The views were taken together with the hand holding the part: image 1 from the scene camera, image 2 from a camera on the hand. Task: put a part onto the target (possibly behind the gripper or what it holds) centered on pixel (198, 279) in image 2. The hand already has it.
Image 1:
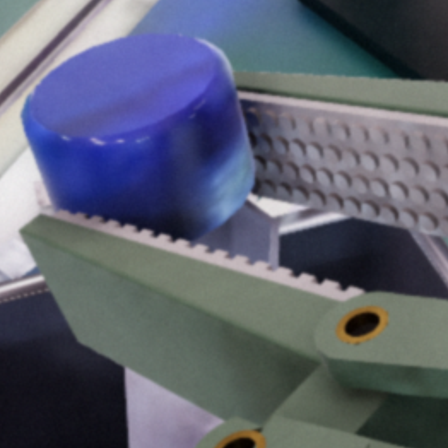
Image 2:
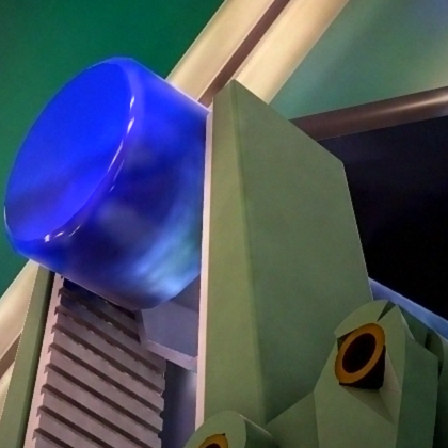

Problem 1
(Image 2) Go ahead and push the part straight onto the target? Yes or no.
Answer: No. Swing the part's back end 3° toward the bottom of the picture and 13° toward the viewer, pivoting on its leading end. Shift the part 8 mm toward the bottom of the picture and 8 mm toward the viewer. Then slide it straight on.
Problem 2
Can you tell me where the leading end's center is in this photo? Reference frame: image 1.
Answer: [156, 189]
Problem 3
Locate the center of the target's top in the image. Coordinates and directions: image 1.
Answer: [198, 242]
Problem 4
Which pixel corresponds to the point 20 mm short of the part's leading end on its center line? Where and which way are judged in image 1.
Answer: [125, 90]
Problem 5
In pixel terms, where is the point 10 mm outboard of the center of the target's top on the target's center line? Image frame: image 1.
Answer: [198, 196]
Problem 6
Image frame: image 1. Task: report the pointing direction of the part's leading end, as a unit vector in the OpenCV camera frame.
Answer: [0.18, 0.83, 0.53]
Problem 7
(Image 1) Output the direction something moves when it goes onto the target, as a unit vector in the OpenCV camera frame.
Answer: [-0.05, 0.80, 0.60]
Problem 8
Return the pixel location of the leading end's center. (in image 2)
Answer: [169, 212]
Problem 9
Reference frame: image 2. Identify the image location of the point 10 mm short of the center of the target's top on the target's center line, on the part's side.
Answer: [158, 260]
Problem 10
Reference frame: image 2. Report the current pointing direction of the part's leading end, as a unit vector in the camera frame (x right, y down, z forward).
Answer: [0.75, 0.44, 0.49]
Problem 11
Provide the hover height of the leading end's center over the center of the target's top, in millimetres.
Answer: 4 mm
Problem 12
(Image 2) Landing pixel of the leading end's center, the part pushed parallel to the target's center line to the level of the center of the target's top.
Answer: [185, 220]
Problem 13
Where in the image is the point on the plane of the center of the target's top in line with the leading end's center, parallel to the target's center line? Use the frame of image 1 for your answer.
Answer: [156, 207]
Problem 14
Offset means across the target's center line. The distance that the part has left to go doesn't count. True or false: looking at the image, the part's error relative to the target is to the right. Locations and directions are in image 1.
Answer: False
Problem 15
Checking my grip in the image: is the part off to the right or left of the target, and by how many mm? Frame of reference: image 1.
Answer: Left, 7 mm
